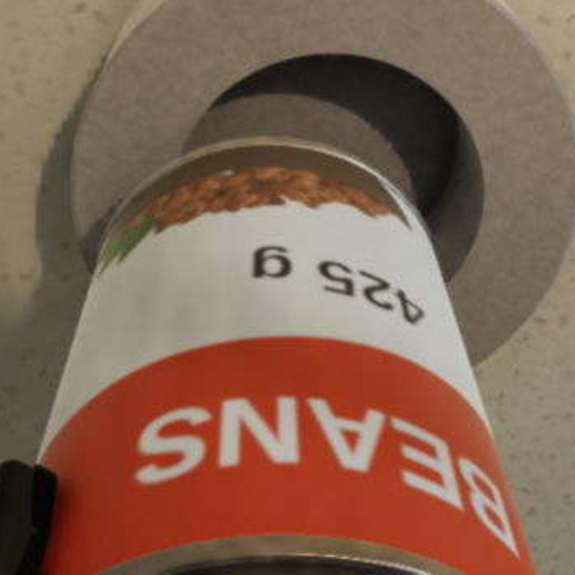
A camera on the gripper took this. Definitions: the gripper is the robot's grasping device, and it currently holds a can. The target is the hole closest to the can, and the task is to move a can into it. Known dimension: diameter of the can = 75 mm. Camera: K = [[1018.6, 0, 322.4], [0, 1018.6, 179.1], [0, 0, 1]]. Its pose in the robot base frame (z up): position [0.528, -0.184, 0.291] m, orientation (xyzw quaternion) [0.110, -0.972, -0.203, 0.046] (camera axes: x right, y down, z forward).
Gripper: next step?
Shift the can 15.0 mm right and 5.6 mm towards the camera. Then slide it straight in.

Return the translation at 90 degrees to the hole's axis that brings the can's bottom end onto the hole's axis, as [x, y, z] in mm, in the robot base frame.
[-12.9, -9.5, 0.0]

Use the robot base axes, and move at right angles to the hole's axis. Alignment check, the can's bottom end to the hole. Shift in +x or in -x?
-x

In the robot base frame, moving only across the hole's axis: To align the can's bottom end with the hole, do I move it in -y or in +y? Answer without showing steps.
-y

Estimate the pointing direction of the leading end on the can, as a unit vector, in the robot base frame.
[0.01, -0.01, -1.00]

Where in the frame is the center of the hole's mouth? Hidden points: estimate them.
(329, 203)

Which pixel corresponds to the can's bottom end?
(268, 297)

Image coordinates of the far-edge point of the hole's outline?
(334, 336)

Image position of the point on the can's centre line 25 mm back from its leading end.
(269, 364)

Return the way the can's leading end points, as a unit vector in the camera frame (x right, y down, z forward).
[-0.05, -0.41, 0.91]

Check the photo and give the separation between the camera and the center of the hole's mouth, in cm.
24.8 cm

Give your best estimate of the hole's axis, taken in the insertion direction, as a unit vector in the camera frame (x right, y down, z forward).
[-0.05, -0.40, 0.91]

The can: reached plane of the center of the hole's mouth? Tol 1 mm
No

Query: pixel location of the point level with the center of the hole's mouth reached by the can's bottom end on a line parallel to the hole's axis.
(268, 228)

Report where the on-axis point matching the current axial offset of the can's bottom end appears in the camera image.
(337, 270)

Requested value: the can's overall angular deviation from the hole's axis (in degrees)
1
